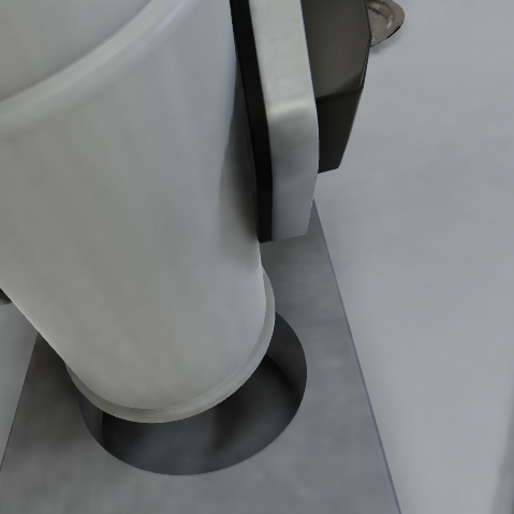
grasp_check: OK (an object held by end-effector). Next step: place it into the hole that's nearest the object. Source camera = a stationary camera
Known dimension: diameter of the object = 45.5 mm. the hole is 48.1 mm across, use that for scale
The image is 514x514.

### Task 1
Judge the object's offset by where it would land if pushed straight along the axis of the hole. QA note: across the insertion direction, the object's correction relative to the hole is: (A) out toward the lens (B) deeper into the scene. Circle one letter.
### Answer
A
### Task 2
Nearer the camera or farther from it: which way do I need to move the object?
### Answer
Nearer the camera.
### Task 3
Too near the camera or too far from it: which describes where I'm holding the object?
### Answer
Too far from it.
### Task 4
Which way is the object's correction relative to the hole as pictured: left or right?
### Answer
Right
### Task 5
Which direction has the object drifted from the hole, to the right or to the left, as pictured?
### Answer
It has drifted to the left.
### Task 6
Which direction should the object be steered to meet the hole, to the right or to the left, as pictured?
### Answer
It should be steered to the right.
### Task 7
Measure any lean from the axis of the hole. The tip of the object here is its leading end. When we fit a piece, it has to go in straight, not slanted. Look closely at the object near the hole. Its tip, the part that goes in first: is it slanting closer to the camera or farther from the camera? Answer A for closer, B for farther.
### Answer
B
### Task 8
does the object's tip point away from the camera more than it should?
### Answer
yes
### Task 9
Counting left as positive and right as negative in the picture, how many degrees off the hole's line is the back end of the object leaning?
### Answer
7.1°
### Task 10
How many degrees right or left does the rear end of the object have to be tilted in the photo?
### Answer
7.1° right.
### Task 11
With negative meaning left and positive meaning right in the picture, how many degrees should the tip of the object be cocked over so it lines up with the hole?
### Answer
-7.1°
